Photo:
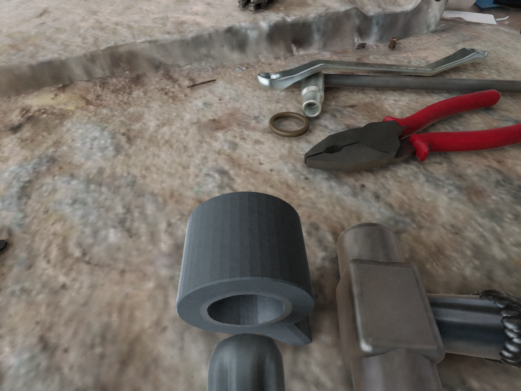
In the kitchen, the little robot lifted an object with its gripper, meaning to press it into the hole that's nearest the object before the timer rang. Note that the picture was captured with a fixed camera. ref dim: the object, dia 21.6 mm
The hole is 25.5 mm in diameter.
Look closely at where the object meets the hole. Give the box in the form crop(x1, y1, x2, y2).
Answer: crop(150, 241, 300, 391)
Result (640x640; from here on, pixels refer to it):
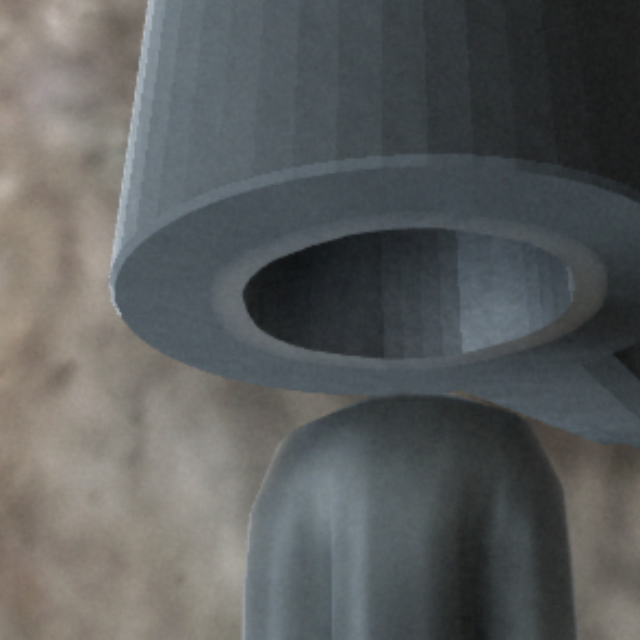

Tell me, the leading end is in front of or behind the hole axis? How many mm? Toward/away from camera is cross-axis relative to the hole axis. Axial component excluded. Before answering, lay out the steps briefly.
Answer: Leading end at [405, 417], hole at [410, 299]
Gap along the axis ≈ 9.2 mm
Pushed straight in, it lands at [403, 286]
Its miss has a component of 13.4 px toward the viewer
Scale that way ≈ 5.14 px/mm
Offset = 13.4 / 5.14 = 2.6 mm
So: 2.6 mm in front

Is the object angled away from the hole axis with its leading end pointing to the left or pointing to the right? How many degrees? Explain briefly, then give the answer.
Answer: Leading end at [405, 417]
10 mm back along its center line: [411, 580]
If it were straight, that would be at [408, 581]
The difference has a component of 2.9 px to the right
At about 15.47 px/mm, that's 2.9 / 15.47 = 0.2 mm
Its back end leans asin(0.2 / 10) = 1° that way, so its leading end points to the left
So: 1° left

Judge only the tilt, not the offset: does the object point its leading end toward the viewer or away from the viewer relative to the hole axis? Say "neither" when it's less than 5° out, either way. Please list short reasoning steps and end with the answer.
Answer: If it were straight, the object would be seen about 73° from end-on
It's seen about 72° from end-on
Its back end leans 73 - 72 = 1° toward the viewer, so its leading end points away from the viewer
So: neither
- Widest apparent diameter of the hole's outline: 333 px
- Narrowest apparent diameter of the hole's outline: 130 px
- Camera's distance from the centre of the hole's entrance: 10.4 cm
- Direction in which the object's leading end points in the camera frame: [-0.07, -0.72, 0.69]
